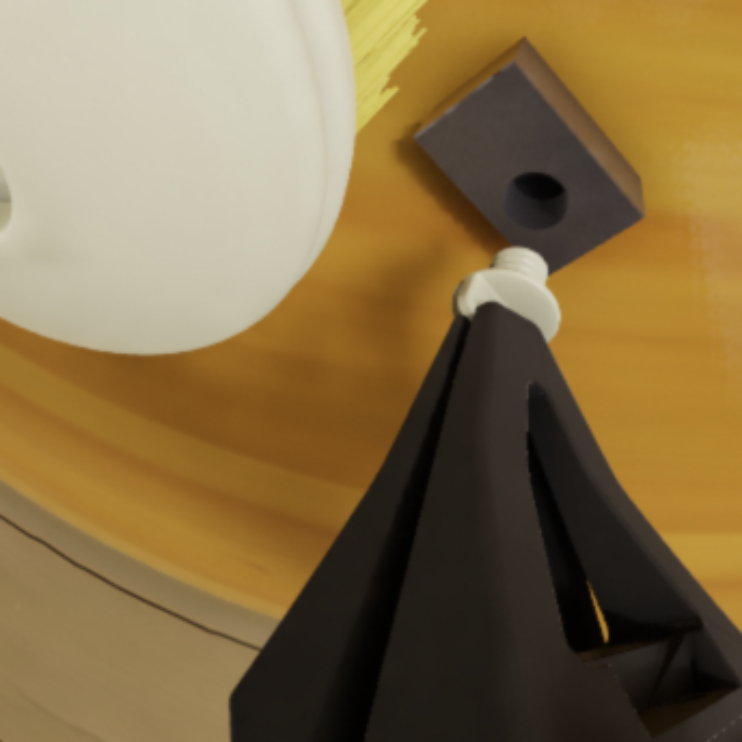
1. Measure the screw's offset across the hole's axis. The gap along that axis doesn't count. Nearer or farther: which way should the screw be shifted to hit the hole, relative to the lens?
Nearer

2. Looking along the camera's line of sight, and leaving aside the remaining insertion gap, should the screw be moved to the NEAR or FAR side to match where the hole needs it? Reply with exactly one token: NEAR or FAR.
NEAR

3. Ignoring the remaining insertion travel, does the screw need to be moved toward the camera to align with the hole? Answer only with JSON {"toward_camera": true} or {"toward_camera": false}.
{"toward_camera": true}

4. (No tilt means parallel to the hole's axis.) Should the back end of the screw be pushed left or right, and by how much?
Right, 4°
